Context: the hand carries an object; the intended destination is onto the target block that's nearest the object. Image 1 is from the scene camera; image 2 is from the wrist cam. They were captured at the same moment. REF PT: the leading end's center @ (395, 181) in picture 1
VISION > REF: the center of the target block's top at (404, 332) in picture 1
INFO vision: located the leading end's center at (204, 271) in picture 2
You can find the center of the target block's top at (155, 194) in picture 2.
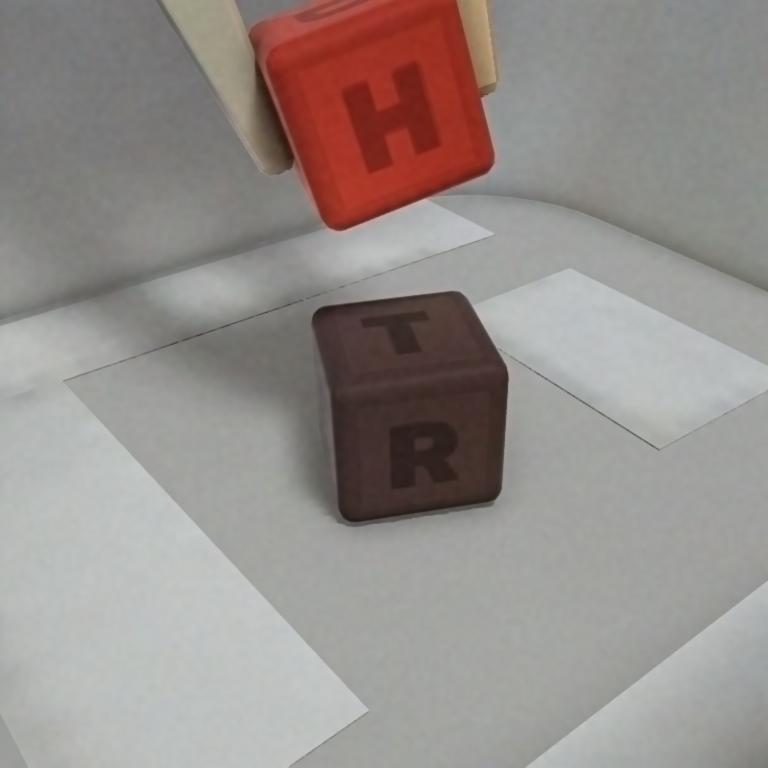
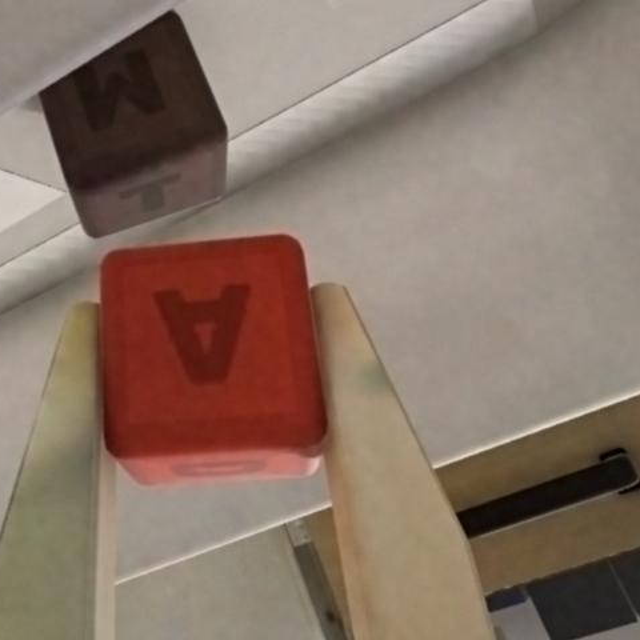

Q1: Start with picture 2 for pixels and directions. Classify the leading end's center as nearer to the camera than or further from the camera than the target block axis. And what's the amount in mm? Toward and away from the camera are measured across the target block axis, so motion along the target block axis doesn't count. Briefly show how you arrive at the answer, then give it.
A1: Picture 2: leading end at (204, 271), target block at (155, 194)
Picture 1: leading end at (395, 181), target block at (404, 332)
Let g be the gap along the axis, d the offset away from picture 2's camera, and s the offset to the right in picture 2
s ≈ 3.8 mm
In picture 2 it looks 16.2 mm out along the axis: 0.92 g + 0.38 d = 16.2
In picture 1 it looks 30.0 mm out along the axis: 0.86 g - 0.49 d + 0.15 s = 30.0
Solving: g = 24.6 mm, d = -16.9 mm
=> 16.9 mm nearer

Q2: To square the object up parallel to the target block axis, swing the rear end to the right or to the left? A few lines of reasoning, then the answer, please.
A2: Leading end at (204, 271)
30 mm back along its center line: (218, 441)
If it were straight, that would be at (265, 433)
The difference has a component of 46.6 px to the left
At about 5.99 px/mm, that's 46.6 / 5.99 = 7.8 mm
Its rear end leans asin(7.8 / 30) = 15° that way, so its leading end points to the right
=> Right

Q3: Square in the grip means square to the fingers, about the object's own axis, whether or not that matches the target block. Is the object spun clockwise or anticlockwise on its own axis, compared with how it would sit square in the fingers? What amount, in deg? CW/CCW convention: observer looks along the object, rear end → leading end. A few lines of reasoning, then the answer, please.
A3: Across its leading end, its midline runs from (115, 279) to (295, 263)
Square in the fingers, that would run from (115, 278) to (295, 264)
So it's rolled about 2° anticlockwise
=> 2° anticlockwise

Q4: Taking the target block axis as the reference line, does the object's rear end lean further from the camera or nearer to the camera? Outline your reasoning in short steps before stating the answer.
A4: If it were straight, the object would be seen about 73° from end-on
It's seen about 69° from end-on
Its rear end leans 73 - 69 = 4° nearer to the camera, so its leading end points further from the camera
=> Nearer

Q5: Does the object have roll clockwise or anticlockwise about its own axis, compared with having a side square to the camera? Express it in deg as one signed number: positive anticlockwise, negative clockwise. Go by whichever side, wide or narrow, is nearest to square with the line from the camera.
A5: 2

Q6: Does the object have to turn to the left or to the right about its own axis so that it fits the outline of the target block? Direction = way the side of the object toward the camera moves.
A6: Right

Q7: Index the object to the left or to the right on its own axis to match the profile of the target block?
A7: Right
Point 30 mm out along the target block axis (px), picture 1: (402, 187)
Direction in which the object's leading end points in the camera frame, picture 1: [0.30, 0.80, 0.53]
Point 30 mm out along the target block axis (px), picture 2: (204, 326)
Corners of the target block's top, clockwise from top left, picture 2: (72, 188), (228, 137), (226, 200), (92, 244)
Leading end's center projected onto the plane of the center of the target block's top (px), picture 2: (161, 157)
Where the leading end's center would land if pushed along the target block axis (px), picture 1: (397, 290)

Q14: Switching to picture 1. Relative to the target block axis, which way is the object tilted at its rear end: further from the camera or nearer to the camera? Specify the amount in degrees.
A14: 0°
